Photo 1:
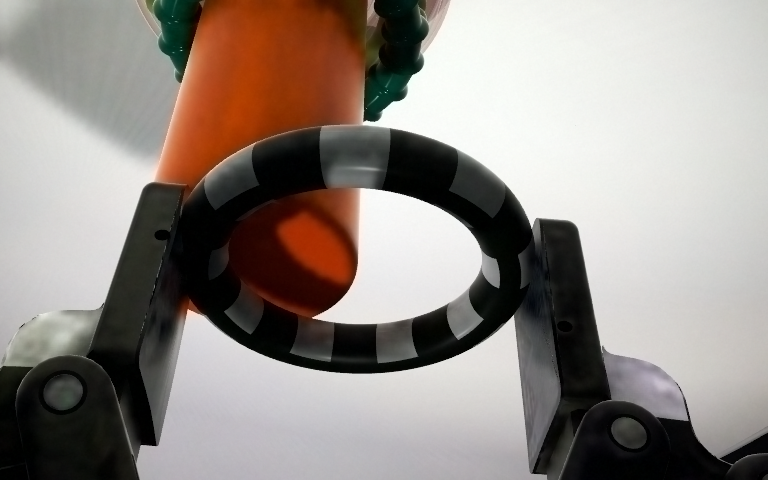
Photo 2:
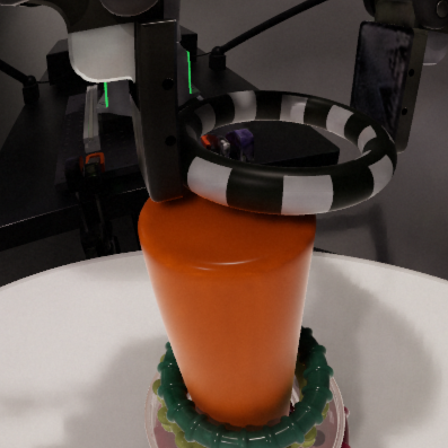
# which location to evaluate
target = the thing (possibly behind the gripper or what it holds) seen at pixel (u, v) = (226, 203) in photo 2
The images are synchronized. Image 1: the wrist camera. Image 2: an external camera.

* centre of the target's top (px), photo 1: (246, 271)
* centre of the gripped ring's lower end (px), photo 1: (356, 242)
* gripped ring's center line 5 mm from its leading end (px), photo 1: (355, 265)
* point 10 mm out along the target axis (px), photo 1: (239, 315)
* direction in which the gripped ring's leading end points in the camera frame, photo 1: [0.01, -0.77, 0.64]
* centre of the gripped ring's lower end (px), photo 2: (278, 154)
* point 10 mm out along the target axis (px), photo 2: (225, 163)
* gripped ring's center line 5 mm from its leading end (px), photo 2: (280, 137)
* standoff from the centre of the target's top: 2 mm
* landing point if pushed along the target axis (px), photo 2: (278, 162)
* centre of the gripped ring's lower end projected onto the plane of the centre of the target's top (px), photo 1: (356, 232)
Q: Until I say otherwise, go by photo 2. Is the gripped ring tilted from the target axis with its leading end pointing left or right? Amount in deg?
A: left, 1 degree
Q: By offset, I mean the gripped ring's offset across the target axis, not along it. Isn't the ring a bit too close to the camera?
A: No
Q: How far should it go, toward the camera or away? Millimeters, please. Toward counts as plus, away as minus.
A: +20 mm
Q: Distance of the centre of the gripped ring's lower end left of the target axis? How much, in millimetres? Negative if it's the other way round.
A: -12
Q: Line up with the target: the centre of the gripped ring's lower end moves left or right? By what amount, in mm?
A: left, 12 mm
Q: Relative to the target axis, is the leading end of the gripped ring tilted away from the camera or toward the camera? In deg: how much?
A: 0 degrees
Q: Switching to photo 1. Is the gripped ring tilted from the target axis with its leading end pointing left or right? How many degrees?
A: left, 1 degree
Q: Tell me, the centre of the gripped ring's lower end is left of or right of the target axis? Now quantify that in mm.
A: right, 19 mm
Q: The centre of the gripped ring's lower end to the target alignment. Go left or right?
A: left
